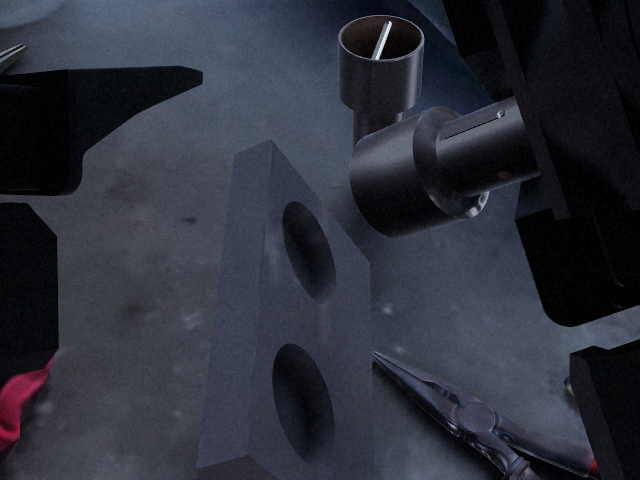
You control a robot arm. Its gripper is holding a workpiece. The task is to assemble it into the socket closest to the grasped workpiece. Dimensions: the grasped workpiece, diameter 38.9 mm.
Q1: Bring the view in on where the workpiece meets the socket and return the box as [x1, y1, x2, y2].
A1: [190, 10, 580, 400]
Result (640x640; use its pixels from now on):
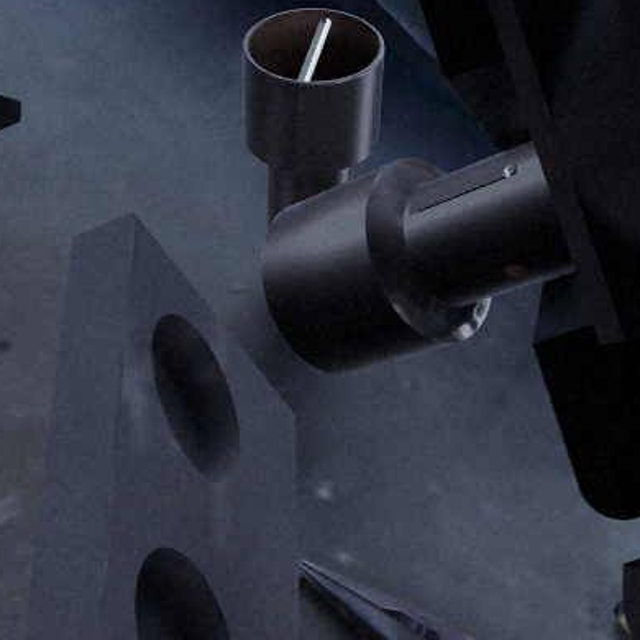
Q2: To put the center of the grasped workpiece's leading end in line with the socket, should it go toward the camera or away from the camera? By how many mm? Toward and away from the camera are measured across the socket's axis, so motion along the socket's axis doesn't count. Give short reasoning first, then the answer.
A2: Leading end at (324, 288), socket at (197, 397)
Gap along the axis ≈ 37.4 mm
Pushed straight in, it lands at (177, 344)
Its miss has a component of 1.0 px toward the camera
Scale that way ≈ 1.72 px/mm
Offset = 1.0 / 1.72 = 0.6 mm
Answer: Away, 0.6 mm
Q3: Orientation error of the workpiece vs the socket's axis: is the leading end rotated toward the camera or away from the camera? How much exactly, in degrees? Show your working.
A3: If it were straight, the workpiece would be seen about 73° from end-on
It's seen about 49° from end-on
Its back end leans 73 - 49 = 24° toward the camera, so its leading end points away from the camera
Answer: Away, 24 degrees
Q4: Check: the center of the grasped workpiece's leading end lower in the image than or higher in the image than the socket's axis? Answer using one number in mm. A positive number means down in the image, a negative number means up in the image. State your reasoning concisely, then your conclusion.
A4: Leading end at (324, 288), socket at (197, 397)
Gap along the axis ≈ 37.4 mm
Pushed straight in, it lands at (177, 344)
Its miss has a component of 57.4 px up in the image
Scale that way ≈ 4.4 px/mm
Offset = 57.4 / 4.4 = 13.0 mm
Answer: -13.0
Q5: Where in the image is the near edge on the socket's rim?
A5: (163, 411)
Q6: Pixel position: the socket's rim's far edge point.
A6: (228, 385)
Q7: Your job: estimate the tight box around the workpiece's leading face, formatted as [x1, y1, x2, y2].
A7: [259, 203, 385, 375]
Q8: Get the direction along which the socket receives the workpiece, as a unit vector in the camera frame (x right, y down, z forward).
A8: [-0.87, 0.31, 0.38]
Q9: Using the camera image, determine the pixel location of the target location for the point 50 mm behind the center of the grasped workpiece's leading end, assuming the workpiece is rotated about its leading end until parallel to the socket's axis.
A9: (543, 206)
